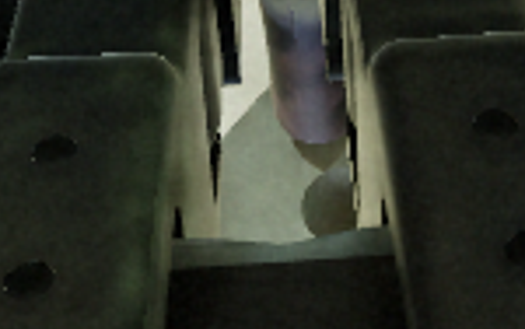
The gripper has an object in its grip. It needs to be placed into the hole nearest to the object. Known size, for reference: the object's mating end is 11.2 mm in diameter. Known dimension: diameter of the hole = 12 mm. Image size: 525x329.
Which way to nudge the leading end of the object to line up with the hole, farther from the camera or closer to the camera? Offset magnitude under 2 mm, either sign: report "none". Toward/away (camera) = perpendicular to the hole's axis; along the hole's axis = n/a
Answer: none
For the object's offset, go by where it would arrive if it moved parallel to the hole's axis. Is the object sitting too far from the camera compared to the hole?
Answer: No
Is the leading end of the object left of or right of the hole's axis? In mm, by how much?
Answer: 1.1 mm left
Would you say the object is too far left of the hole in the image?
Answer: Yes
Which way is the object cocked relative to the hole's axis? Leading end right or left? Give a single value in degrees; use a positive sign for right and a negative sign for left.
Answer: -5
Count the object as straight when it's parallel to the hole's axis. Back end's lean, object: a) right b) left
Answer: a
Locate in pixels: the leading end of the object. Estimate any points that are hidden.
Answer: (323, 162)
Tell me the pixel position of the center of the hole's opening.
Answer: (342, 206)
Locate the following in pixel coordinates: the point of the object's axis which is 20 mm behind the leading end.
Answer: (316, 87)
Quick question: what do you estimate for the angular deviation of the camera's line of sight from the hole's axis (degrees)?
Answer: 24
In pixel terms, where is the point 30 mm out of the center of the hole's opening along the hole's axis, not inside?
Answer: (317, 107)
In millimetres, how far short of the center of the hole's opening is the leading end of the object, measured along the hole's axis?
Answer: 17.9 mm
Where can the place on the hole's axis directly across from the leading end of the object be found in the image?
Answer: (328, 149)
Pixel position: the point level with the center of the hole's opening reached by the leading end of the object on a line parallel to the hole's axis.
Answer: (337, 217)
